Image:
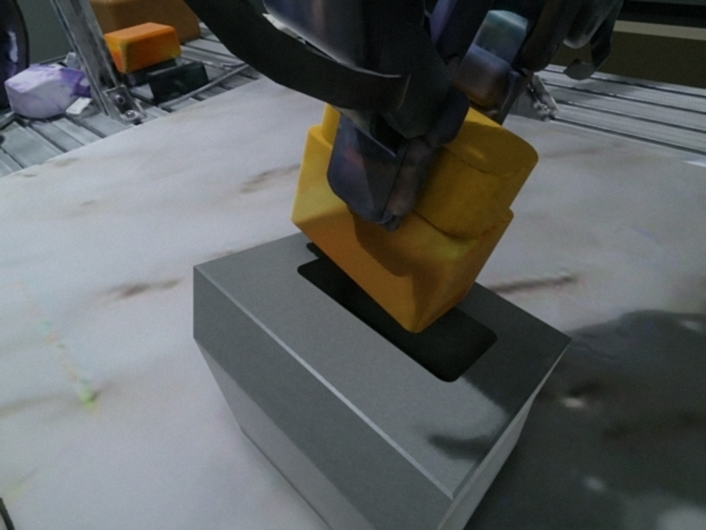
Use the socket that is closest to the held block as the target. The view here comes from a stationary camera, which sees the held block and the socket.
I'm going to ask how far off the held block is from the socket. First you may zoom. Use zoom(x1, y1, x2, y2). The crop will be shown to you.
zoom(230, 90, 620, 480)
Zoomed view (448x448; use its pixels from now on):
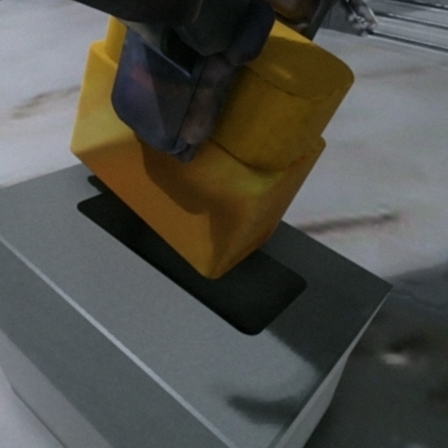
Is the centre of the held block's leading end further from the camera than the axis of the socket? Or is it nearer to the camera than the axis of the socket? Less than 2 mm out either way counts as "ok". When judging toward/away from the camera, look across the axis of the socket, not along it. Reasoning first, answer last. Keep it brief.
Leading end at (167, 189), socket at (188, 242)
Gap along the axis ≈ 7.5 mm
Pushed straight in, it lands at (162, 209)
Its miss has a component of 25.0 px further from the camera
Scale that way ≈ 1.79 px/mm
Offset = 25.0 / 1.79 = 14.0 mm
=> further
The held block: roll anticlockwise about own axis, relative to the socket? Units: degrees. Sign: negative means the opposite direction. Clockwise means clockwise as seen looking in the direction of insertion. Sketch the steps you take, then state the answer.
Across its leading end, its midline runs from (102, 132) to (245, 257)
Matched to the socket, that would run from (100, 132) to (246, 256)
So it's rolled about 1° clockwise
=> -1
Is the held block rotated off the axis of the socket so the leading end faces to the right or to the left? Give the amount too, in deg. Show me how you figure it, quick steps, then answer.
Leading end at (167, 189)
10 mm back along its center line: (176, 166)
If it were straight, that would be at (175, 162)
The difference has a component of 2.7 px to the right
At about 3.3 px/mm, that's 2.7 / 3.3 = 0.8 mm
Its back end leans asin(0.8 / 10) = 5° that way, so its leading end points to the left
=> left, 5°
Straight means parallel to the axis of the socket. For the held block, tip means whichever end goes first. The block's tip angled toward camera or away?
away
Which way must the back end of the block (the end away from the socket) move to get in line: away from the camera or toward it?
Away from the camera
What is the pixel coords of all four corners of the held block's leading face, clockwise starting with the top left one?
(64, 146), (135, 119), (275, 234), (210, 284)
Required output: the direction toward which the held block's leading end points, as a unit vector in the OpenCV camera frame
[-0.23, 0.69, 0.69]
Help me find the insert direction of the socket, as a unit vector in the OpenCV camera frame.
[-0.20, 0.82, 0.53]
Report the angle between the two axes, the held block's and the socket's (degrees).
12°
